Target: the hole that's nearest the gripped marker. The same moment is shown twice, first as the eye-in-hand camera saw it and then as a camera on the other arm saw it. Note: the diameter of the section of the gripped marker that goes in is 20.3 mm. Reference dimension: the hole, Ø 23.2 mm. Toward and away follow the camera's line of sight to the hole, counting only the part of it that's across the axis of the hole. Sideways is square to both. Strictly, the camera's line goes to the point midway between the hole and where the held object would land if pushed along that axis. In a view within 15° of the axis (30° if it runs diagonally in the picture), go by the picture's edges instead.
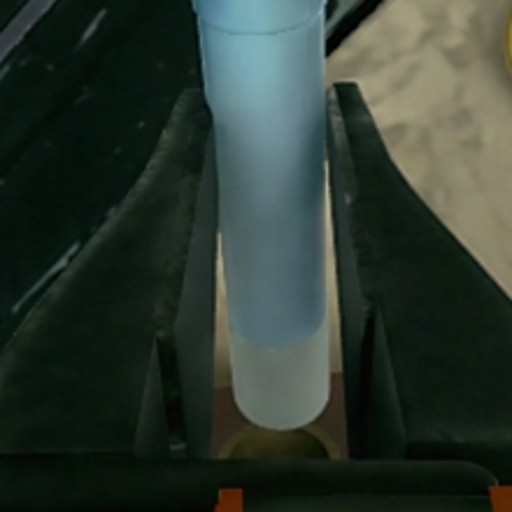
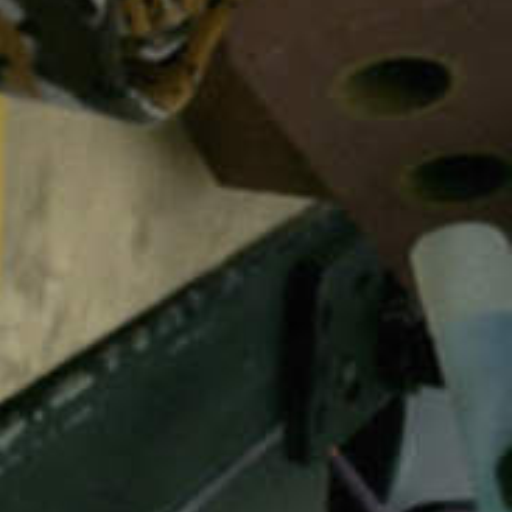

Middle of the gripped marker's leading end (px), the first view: [281, 396]
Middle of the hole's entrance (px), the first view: [278, 463]
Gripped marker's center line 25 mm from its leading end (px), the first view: [277, 313]
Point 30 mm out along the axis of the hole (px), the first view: [269, 365]
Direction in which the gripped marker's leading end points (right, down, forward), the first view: [0.08, 0.77, 0.63]
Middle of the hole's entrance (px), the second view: [457, 179]
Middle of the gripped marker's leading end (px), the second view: [457, 243]
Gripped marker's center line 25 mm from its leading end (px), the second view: [481, 332]
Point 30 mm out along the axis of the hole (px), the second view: [476, 286]
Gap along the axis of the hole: 19 mm
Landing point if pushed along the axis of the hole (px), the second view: [445, 177]
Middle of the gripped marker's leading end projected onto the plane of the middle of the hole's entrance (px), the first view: [287, 455]
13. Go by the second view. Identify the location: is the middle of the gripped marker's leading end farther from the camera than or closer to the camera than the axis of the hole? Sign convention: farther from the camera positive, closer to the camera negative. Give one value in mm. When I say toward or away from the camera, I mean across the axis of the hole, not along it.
-2
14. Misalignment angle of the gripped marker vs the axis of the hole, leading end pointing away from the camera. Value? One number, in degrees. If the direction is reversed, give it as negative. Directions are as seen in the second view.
1.9
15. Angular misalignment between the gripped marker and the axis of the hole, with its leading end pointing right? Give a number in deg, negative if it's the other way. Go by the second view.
-4.1
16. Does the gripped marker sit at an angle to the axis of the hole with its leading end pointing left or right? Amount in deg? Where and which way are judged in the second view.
4.1° left
